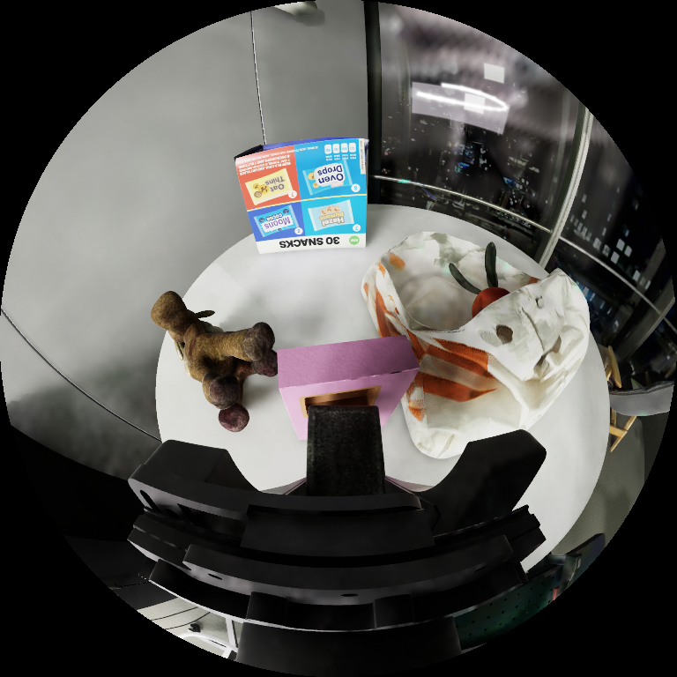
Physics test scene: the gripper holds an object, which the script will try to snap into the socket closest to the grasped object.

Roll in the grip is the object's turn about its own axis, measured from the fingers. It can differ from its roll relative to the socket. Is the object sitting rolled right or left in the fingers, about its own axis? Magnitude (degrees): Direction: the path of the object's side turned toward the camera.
right, 6 degrees
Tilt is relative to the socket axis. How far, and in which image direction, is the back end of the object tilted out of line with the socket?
9° to the left
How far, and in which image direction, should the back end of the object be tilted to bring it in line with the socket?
9° to the right
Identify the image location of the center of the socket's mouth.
(340, 403)
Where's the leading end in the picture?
(341, 413)
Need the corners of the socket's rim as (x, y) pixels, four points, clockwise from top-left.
(303, 397), (377, 387), (369, 407), (307, 416)
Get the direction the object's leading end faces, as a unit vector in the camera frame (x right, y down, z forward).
[-0.02, -0.76, 0.64]
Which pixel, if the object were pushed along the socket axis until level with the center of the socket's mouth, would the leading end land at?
(339, 403)
